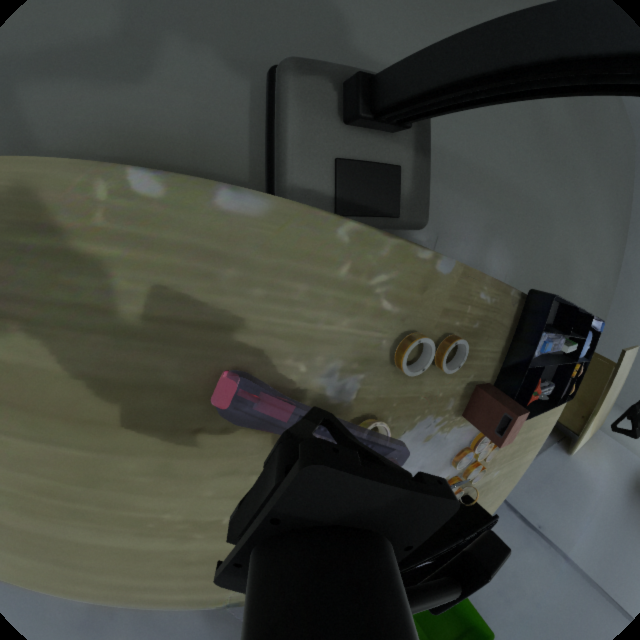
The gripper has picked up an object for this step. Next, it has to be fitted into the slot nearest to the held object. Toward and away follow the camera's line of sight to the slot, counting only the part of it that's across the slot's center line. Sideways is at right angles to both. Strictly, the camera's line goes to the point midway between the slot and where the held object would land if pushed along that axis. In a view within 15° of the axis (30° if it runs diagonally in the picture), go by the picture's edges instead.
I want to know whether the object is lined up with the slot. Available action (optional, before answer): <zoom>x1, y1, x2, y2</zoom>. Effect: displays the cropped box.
<zoom>250, 310, 540, 600</zoom>
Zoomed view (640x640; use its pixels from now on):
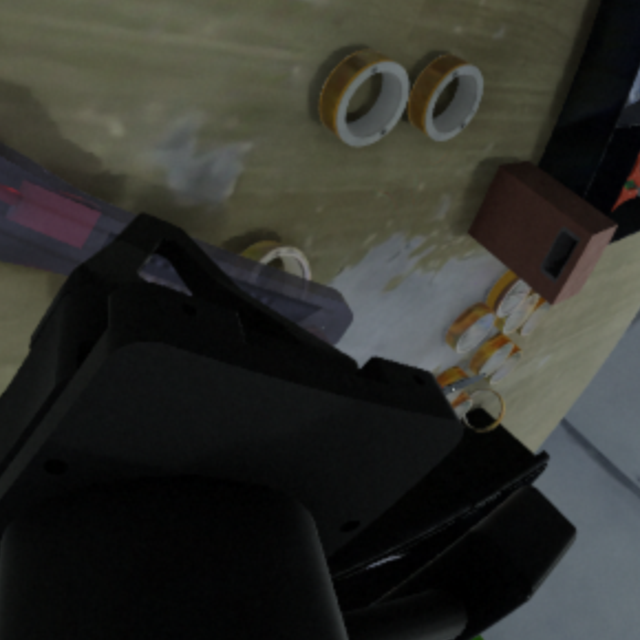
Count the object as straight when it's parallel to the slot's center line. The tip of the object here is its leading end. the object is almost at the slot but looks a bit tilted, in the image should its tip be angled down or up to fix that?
its tip should be angled up.
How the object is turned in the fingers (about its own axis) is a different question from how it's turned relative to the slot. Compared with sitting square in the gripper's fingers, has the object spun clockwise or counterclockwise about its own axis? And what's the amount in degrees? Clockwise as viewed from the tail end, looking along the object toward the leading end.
1.8° counterclockwise
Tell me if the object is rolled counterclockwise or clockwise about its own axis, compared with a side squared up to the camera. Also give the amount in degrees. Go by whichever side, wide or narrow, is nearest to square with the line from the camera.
30.2° clockwise
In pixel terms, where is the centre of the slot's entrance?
(559, 254)
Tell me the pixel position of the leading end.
(339, 325)
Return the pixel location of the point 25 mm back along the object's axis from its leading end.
(281, 308)
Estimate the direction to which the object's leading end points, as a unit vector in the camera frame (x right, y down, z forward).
[0.88, 0.43, 0.20]
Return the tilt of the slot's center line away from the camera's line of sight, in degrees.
31.6
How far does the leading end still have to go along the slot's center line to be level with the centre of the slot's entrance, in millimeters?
148.4 mm
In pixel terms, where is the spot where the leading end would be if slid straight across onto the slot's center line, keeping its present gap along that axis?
(339, 325)
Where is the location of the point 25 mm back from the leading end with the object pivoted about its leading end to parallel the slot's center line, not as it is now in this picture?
(281, 340)
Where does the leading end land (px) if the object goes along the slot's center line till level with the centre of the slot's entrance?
(559, 254)
